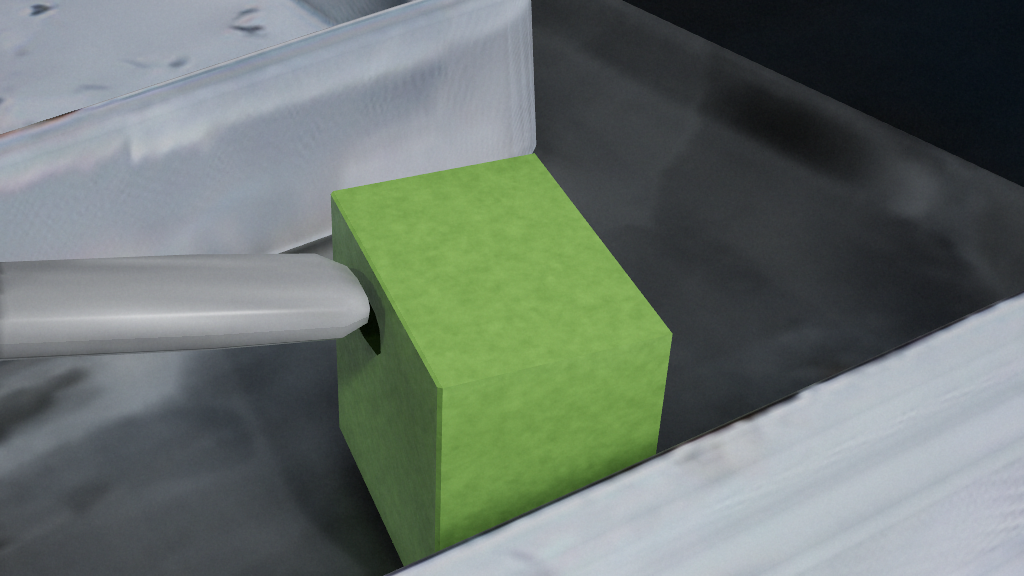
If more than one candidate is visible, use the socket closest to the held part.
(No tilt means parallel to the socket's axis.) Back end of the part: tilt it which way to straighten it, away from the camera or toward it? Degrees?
Away from the camera, 7°

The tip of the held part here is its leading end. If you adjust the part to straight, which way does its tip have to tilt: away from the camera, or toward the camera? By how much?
Toward the camera, 7 degrees

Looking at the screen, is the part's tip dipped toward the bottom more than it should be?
Yes

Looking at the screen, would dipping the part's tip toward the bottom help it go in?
No

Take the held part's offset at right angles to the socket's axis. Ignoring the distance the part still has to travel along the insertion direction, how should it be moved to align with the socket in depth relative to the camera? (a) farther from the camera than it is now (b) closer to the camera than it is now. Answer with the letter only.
a

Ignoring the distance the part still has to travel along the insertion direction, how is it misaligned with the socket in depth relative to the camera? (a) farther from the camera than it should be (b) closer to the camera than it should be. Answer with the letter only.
b

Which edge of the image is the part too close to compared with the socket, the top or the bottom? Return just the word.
top
